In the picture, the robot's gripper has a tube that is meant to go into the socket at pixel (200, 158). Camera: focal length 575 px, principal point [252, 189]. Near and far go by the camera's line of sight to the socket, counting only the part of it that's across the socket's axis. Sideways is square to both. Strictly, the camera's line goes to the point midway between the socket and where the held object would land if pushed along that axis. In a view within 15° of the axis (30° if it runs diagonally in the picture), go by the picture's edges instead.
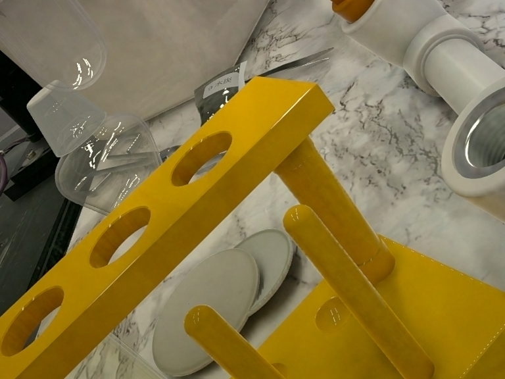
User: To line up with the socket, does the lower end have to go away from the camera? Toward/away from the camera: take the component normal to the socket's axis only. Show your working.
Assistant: Lower end at [92, 84], socket at [200, 158]
Gap along the axis ≈ 37.0 mm
Pushed straight in, it lands at [186, 188]
Its miss has a component of 13.7 px toward the camera
Scale that way ≈ 1.36 px/mm
Offset = 13.7 / 1.36 = 10.1 mm
Final answer: Yes
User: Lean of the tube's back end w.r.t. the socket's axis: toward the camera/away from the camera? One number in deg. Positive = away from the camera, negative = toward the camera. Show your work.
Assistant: If it were straight, the tube would be seen about 80° from end-on
It's seen about 88° from end-on
Its back end leans 88 - 80 = 8° away from the camera, so its lower end points toward the camera
Final answer: 8
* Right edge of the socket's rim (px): [229, 132]
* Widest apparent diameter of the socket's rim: 76 px
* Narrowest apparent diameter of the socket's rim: 28 px
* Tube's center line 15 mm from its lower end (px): [49, 33]
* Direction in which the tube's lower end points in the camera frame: [0.57, 0.75, 0.33]
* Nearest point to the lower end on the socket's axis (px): [114, 57]
